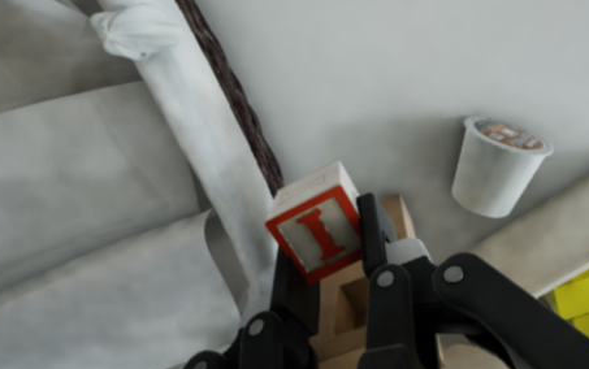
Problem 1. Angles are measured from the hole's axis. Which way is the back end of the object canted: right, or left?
It's canted left.
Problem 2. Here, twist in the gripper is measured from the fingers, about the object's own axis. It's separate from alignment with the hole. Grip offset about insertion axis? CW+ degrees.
-7°
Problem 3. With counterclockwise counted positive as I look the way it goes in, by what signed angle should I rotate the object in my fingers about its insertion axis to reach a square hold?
-7°
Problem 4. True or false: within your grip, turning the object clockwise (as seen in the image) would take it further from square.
False
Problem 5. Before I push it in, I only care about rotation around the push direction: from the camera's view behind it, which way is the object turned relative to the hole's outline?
Counterclockwise
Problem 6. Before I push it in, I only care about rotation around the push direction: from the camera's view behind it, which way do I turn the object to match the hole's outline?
Clockwise
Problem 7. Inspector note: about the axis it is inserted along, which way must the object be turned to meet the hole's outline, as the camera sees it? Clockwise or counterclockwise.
clockwise
